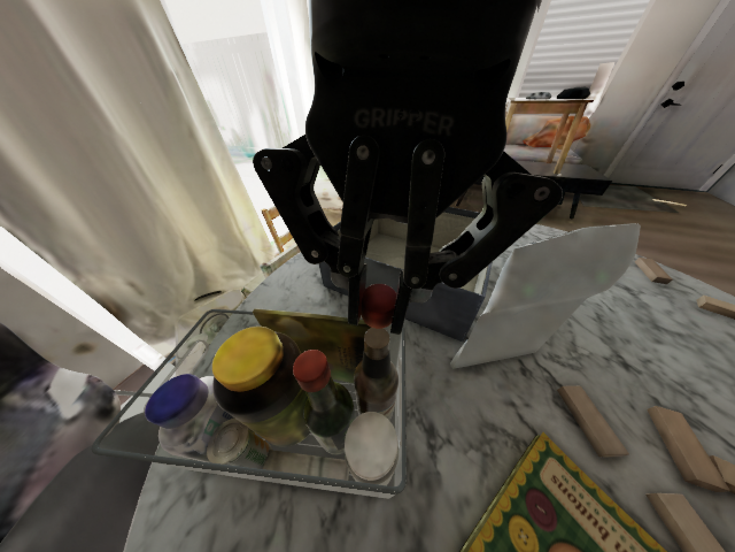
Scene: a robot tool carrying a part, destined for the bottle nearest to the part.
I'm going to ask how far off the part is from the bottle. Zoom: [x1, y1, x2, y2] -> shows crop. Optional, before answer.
[340, 250, 460, 370]
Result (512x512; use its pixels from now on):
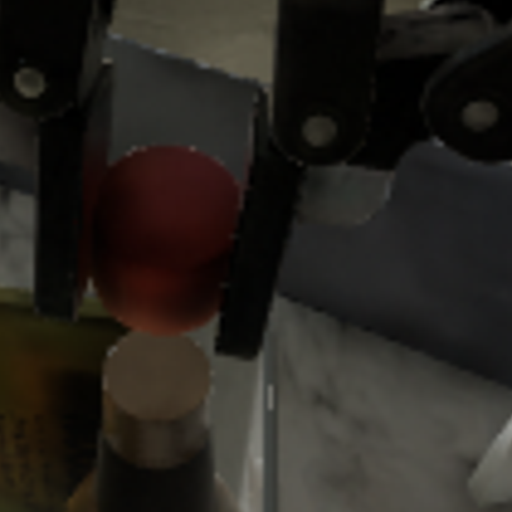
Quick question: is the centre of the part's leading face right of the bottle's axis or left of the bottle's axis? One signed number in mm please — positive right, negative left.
0.7
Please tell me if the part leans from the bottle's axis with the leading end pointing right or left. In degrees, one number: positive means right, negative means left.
-4
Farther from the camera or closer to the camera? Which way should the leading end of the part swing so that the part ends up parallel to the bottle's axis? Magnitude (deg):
Closer, 7 degrees
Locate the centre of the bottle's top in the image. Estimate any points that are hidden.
[157, 372]
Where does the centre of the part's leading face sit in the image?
[162, 269]
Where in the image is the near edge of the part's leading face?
[161, 336]
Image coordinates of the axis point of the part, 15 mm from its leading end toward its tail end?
[168, 220]
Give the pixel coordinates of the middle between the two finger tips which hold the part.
[154, 302]
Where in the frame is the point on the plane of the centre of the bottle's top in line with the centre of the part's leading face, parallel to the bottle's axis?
[160, 372]
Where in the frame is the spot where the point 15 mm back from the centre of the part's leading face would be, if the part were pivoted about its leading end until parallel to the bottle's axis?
[163, 211]
